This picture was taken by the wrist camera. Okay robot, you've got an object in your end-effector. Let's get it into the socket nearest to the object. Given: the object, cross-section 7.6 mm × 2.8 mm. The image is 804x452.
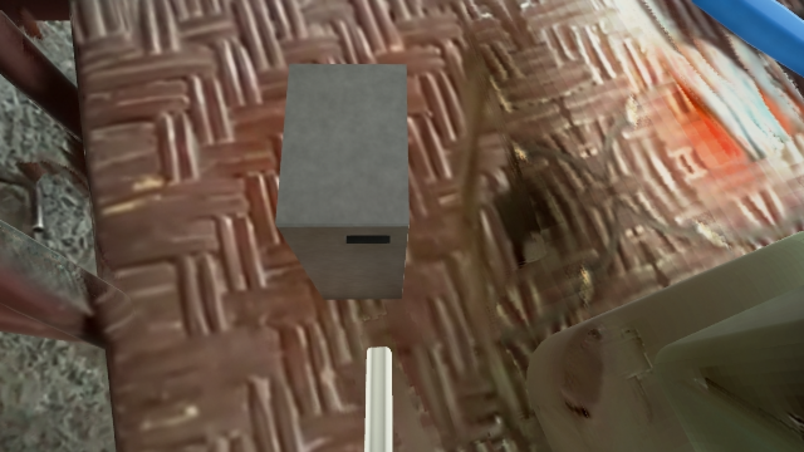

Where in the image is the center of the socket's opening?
(367, 239)

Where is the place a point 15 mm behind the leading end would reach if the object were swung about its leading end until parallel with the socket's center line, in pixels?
(379, 417)

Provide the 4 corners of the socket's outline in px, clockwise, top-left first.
(343, 235), (390, 235), (390, 243), (346, 243)

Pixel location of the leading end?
(379, 348)

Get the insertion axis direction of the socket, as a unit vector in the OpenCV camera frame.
[-0.01, -0.94, 0.35]

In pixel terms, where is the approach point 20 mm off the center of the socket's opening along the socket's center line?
(366, 322)

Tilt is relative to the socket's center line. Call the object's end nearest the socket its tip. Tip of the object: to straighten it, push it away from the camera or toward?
Toward

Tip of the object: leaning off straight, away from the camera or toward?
Away

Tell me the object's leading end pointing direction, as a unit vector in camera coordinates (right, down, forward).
[-0.01, -0.87, 0.49]

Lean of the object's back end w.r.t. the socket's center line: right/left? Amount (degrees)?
left, 0.3°

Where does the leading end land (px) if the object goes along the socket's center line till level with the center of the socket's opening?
(380, 246)

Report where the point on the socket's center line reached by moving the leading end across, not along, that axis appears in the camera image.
(366, 346)

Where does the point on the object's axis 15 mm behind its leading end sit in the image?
(378, 416)

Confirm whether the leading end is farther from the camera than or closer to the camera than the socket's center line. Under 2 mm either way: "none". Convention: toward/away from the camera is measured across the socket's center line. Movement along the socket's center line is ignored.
farther

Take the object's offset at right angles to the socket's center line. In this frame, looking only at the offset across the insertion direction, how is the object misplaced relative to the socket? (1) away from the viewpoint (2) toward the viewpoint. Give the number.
1
